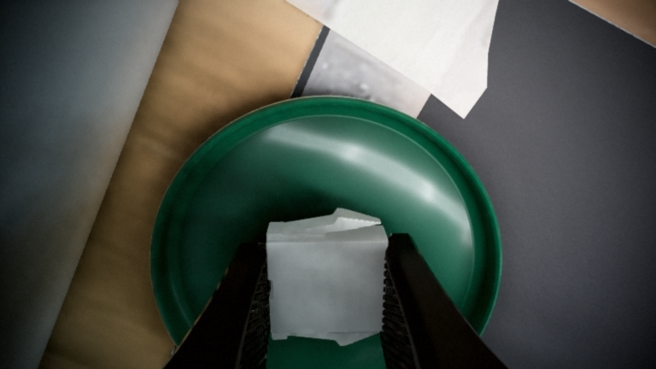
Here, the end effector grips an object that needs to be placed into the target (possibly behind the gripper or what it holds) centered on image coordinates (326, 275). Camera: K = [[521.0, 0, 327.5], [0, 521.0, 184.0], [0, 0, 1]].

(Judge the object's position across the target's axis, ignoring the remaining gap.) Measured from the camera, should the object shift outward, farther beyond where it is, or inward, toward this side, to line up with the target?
Outward
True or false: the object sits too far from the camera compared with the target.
False
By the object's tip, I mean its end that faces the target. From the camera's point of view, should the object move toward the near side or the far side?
Toward the far side.
